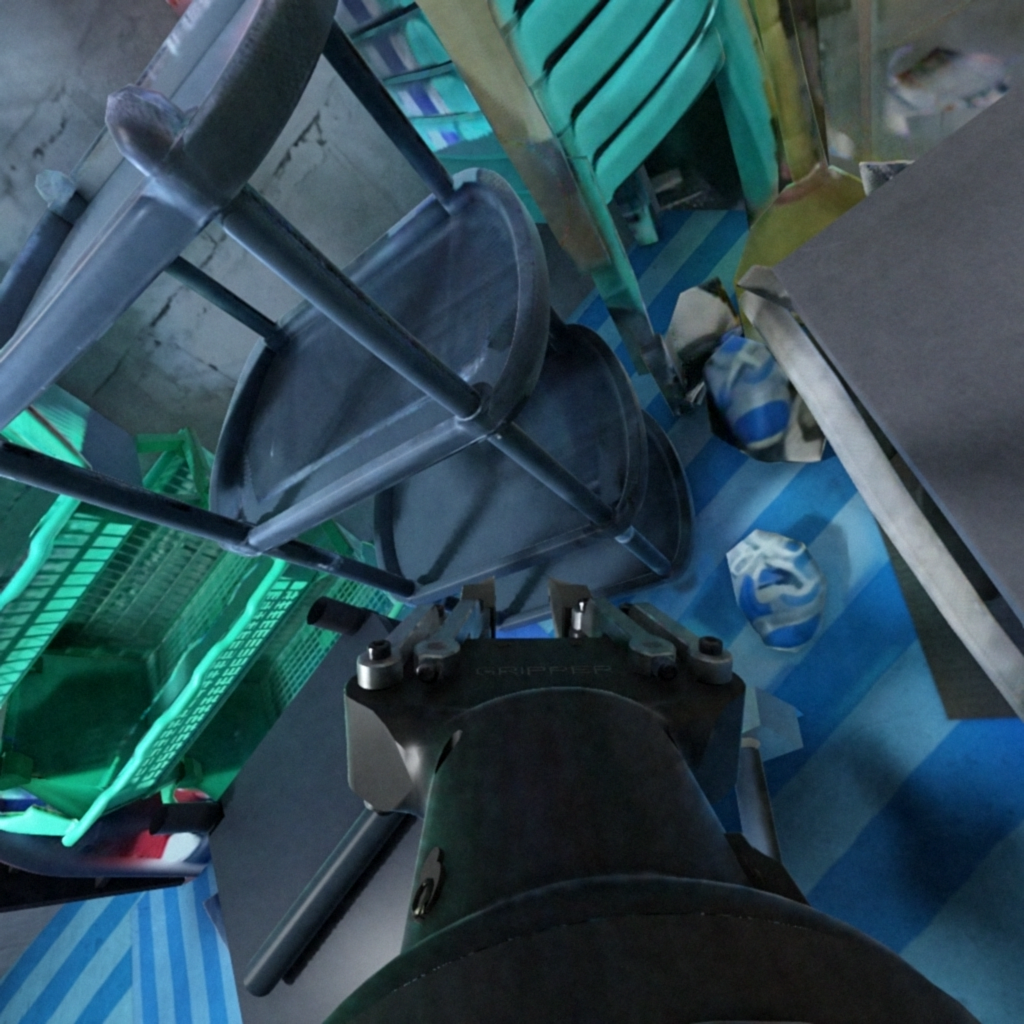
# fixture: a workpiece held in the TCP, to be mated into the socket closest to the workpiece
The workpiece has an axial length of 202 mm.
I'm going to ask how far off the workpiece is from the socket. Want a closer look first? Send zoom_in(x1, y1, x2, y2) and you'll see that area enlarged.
zoom_in(610, 690, 810, 890)
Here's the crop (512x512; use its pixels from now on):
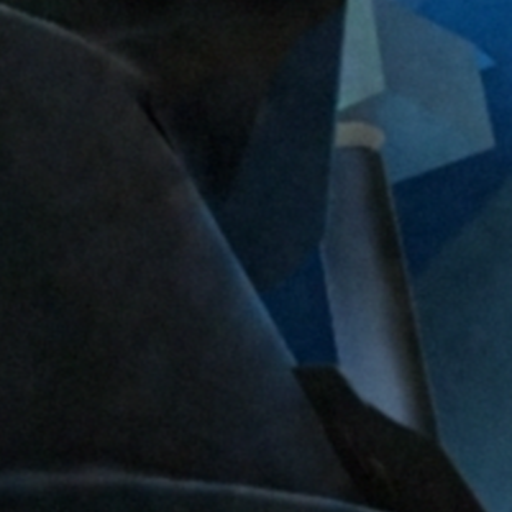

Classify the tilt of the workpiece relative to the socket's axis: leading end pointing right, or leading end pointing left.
Left

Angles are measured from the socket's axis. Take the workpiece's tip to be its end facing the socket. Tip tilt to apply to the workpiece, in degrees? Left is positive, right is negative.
-3.1°

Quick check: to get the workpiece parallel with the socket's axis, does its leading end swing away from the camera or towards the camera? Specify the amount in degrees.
Away, 2.8°
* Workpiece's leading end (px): (344, 161)
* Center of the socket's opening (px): (344, 141)
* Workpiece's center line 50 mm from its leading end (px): (370, 297)
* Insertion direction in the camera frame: [0.22, -0.63, 0.74]
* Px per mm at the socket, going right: 2.7
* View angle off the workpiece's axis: 66.2°
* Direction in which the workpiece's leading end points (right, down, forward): [0.15, -0.66, 0.74]
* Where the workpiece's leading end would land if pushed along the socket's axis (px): (342, 141)
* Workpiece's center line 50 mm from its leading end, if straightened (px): (361, 293)
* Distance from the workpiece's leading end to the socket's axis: 0.8 mm
